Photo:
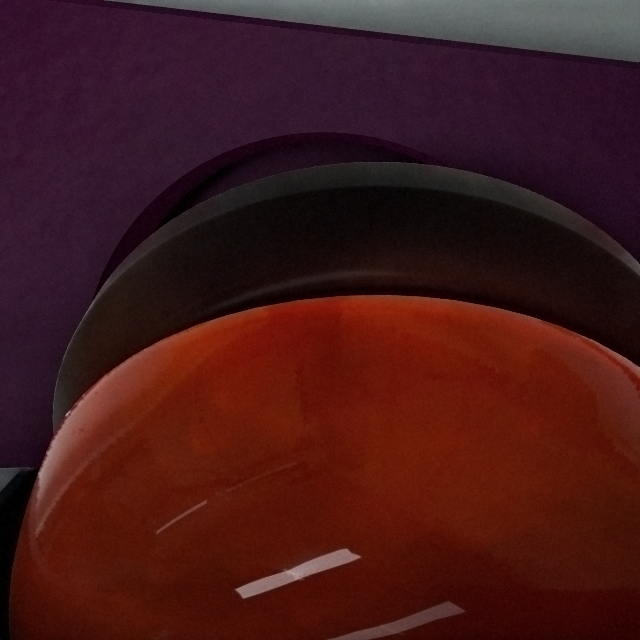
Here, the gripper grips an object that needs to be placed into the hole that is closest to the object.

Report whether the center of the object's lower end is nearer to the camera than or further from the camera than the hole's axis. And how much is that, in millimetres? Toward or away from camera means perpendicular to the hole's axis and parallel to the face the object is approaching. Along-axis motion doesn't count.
0 mm

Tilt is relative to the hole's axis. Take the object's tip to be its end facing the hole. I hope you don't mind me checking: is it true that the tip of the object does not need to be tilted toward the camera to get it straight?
Yes
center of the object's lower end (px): (371, 444)
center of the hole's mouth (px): (321, 384)
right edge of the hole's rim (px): (568, 411)
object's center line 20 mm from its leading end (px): (371, 595)
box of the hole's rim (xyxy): [83, 133, 570, 604]
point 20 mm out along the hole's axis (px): (311, 428)
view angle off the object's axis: 46 deg
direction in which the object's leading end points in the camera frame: [0.06, -0.58, 0.81]
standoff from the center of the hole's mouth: 23 mm
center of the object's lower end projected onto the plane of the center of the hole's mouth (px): (370, 390)
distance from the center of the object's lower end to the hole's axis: 7 mm
